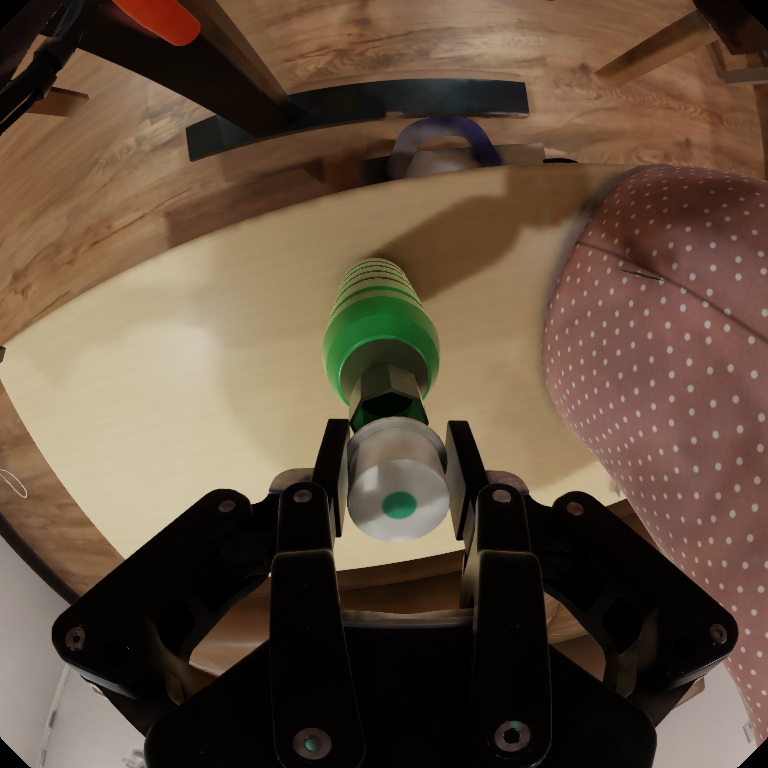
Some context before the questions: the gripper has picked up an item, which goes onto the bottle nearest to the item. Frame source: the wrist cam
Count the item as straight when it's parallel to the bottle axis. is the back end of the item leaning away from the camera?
no

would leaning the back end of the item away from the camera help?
yes

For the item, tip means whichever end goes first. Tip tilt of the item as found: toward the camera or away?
As found, the tip is tilted 9.8° away from the camera.

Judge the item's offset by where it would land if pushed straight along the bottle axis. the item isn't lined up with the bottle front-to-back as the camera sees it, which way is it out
back, away from the camera
